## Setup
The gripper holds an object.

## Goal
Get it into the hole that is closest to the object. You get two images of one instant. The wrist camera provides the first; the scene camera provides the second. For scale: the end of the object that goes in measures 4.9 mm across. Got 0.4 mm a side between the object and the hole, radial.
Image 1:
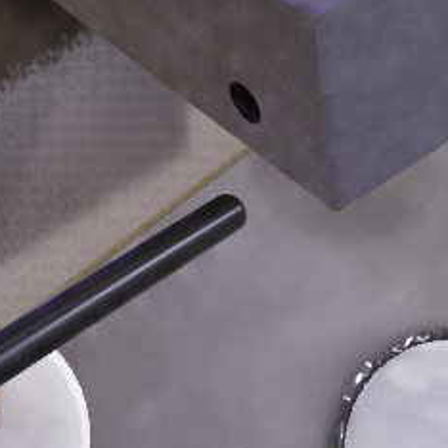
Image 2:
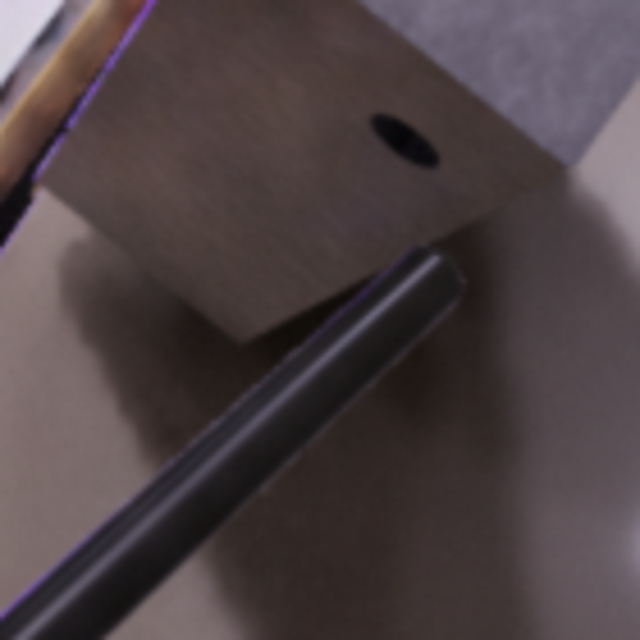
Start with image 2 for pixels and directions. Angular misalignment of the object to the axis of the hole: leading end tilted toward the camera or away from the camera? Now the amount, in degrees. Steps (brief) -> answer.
If it were straight, the object would be seen about 71° from end-on
It's seen about 60° from end-on
Its tail end leans 71 - 60 = 11° toward the camera, so its leading end points away from the camera
Answer: Away, 11°

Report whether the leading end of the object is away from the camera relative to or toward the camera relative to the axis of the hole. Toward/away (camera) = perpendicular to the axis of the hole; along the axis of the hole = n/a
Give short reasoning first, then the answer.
Image 2: leading end at (442, 267), hole at (404, 141)
Image 1: leading end at (235, 208), hole at (244, 103)
Let g be the gap along the axis, d the offset away from image 2's camera, and s the offset to the right in image 2
s ≈ 6.9 mm
In image 2 it looks 5.1 mm out along the axis: 0.93 g + 0.36 d - 0.01 s = 5.1
In image 1 it looks 9.7 mm across the axis (down is positive): -0.62 d + 0.79 s = 9.7
Solving: g = 8.2 mm, d = -6.9 mm
Answer: Toward

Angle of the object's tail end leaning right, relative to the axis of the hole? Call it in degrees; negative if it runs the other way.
-10
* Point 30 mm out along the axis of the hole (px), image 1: (29, 236)
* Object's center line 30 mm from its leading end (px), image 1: (35, 335)
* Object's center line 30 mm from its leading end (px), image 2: (113, 571)
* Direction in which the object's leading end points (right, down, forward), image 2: [0.70, -0.57, 0.43]
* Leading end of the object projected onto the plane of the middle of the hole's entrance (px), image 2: (511, 171)
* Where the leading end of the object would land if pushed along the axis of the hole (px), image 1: (294, 171)

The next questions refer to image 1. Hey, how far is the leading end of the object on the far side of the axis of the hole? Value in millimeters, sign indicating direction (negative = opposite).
-0.8

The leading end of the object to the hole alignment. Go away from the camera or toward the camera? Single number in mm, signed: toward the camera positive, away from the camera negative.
-0.8
